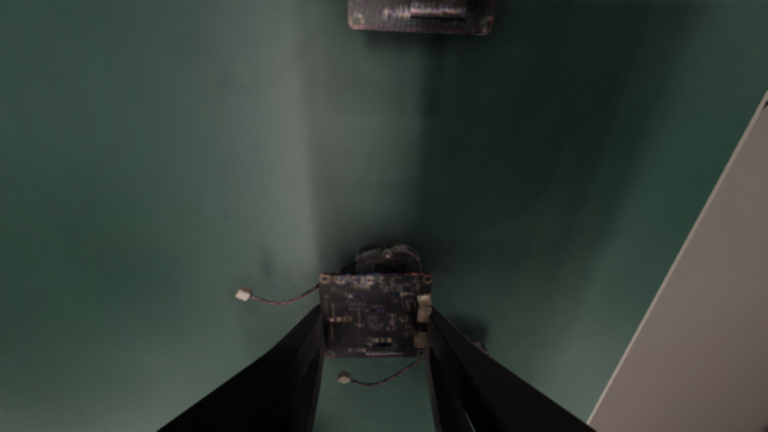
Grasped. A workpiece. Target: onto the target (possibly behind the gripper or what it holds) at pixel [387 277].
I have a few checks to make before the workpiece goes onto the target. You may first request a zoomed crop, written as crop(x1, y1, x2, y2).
crop(290, 220, 470, 400)
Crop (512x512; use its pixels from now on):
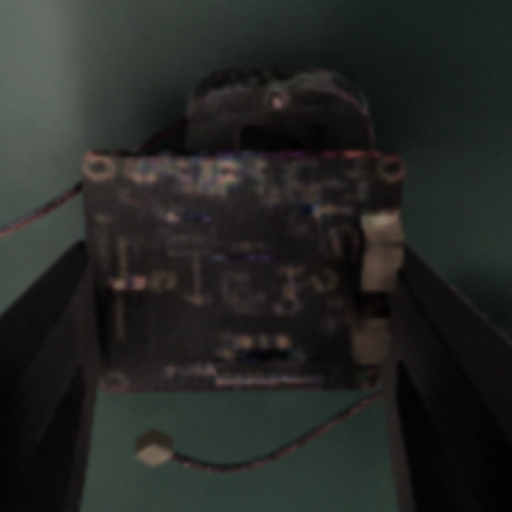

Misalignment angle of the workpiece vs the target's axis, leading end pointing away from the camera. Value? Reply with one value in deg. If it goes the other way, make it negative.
1

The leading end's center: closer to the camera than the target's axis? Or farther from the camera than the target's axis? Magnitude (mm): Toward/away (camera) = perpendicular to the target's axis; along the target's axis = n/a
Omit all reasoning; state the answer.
8.2 mm farther

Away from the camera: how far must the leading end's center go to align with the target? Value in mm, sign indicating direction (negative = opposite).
-8.2

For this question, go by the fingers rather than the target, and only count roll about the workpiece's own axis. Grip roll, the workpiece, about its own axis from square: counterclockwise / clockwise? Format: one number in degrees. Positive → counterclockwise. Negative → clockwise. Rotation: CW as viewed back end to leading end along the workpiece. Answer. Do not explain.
-1

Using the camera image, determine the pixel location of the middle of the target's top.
(276, 164)

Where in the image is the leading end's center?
(241, 272)

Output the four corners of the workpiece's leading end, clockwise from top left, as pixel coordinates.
(82, 146), (403, 148), (375, 378), (99, 380)

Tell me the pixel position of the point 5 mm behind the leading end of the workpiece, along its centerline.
(241, 301)

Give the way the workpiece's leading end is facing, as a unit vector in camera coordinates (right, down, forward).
[-0.04, -0.39, 0.92]

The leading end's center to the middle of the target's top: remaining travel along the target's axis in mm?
11.2 mm

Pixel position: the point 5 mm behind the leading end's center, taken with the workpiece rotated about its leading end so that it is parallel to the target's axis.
(241, 302)

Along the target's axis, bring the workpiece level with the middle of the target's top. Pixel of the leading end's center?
(241, 213)

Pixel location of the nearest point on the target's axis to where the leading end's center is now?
(280, 220)
